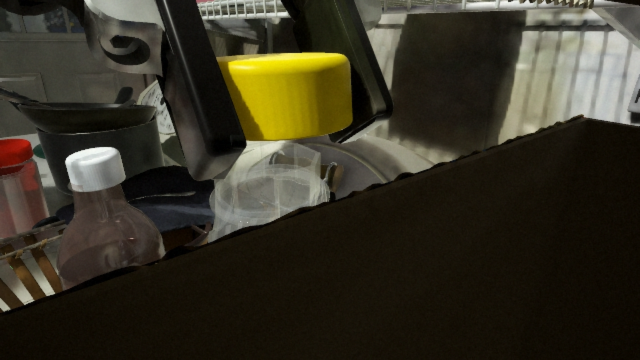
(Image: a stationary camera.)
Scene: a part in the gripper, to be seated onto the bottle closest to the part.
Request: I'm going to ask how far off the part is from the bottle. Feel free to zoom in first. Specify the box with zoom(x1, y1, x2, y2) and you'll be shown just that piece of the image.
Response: zoom(140, 10, 380, 250)
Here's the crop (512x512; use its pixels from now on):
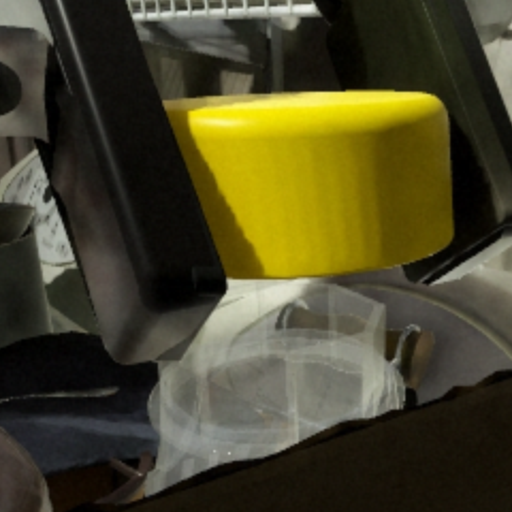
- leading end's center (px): (297, 242)
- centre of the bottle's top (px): (273, 313)
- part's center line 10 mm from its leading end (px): (290, 153)
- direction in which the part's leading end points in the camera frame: [0.04, 0.93, 0.35]
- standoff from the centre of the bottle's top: 11.8 mm
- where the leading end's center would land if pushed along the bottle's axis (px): (301, 337)
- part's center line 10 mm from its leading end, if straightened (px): (294, 154)
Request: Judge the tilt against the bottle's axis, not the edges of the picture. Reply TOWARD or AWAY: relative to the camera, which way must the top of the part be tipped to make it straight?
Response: TOWARD
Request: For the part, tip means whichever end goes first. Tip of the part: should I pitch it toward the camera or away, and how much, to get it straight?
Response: Away, 2°
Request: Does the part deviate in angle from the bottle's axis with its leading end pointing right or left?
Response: right
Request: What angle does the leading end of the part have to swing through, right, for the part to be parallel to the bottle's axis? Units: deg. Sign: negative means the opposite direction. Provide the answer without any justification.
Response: -2
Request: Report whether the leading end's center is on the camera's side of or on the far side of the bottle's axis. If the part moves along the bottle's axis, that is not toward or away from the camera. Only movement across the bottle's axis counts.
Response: camera's side
